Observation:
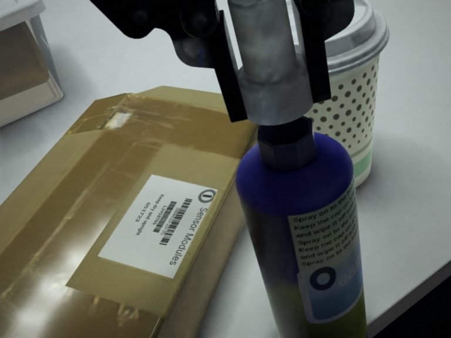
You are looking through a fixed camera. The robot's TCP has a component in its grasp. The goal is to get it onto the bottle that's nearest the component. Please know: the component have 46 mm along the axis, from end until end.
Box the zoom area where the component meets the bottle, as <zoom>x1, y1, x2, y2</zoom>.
<zoom>200, 0, 430, 230</zoom>
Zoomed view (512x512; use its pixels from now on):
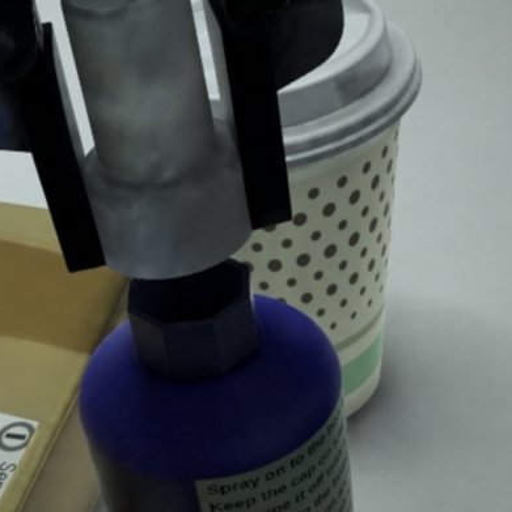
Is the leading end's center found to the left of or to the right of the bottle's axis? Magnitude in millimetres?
0.3 mm left
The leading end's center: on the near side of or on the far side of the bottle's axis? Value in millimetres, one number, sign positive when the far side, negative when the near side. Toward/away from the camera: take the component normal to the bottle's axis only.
+2.7
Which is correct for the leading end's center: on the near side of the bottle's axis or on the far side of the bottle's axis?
far side
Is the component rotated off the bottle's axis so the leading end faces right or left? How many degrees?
1° right
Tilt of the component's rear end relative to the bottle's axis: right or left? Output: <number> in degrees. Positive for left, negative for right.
+1
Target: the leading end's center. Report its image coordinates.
(174, 229)
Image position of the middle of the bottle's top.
(188, 288)
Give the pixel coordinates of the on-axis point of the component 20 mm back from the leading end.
(153, 130)
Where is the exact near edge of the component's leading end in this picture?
(184, 278)
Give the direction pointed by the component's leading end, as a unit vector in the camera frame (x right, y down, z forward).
[0.24, 0.73, 0.64]
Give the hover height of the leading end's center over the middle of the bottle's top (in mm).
11.2
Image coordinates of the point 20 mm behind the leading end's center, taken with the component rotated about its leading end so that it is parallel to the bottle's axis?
(154, 129)
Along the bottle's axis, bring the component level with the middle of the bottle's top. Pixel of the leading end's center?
(184, 280)
